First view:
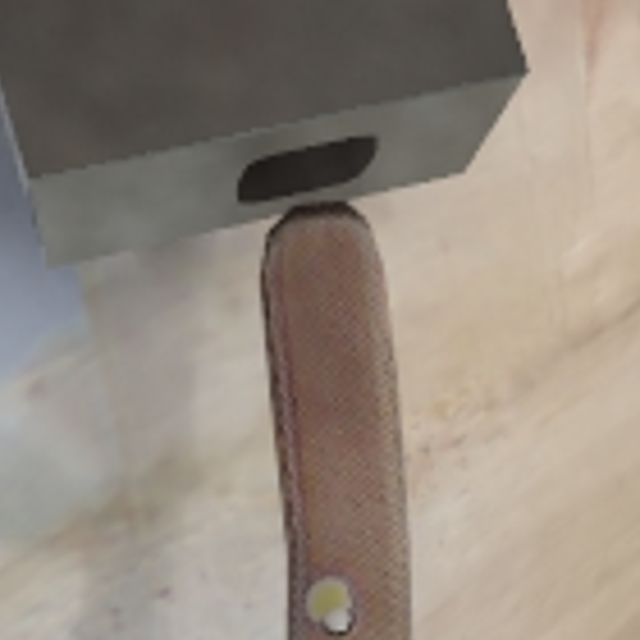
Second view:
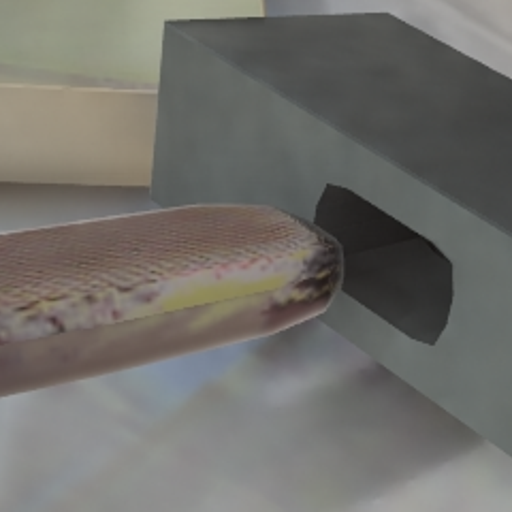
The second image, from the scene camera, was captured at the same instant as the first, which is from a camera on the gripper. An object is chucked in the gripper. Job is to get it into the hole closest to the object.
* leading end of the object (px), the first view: (317, 211)
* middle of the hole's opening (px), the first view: (306, 170)
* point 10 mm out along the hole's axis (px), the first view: (322, 223)
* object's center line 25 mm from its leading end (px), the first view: (327, 355)
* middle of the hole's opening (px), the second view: (379, 263)
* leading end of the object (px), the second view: (321, 252)
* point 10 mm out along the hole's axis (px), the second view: (319, 279)
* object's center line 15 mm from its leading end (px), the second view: (203, 272)
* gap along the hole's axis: 9.1 mm
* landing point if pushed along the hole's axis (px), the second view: (376, 239)
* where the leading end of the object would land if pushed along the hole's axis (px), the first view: (302, 162)

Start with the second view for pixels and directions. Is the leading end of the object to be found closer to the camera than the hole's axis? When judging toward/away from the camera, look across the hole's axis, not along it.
yes

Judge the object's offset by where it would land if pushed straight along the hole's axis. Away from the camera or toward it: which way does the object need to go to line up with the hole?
away

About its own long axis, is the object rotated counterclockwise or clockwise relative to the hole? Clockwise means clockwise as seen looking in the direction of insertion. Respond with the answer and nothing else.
counterclockwise

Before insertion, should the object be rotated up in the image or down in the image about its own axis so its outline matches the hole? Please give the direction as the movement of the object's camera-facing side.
down

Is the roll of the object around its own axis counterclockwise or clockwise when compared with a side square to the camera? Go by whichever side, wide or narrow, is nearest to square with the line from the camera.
clockwise

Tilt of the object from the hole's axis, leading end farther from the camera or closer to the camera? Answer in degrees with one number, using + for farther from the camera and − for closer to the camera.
-12

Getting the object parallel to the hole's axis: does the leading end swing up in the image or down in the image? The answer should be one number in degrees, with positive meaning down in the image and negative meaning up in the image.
-4

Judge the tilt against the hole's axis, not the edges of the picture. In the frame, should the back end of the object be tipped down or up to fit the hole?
down
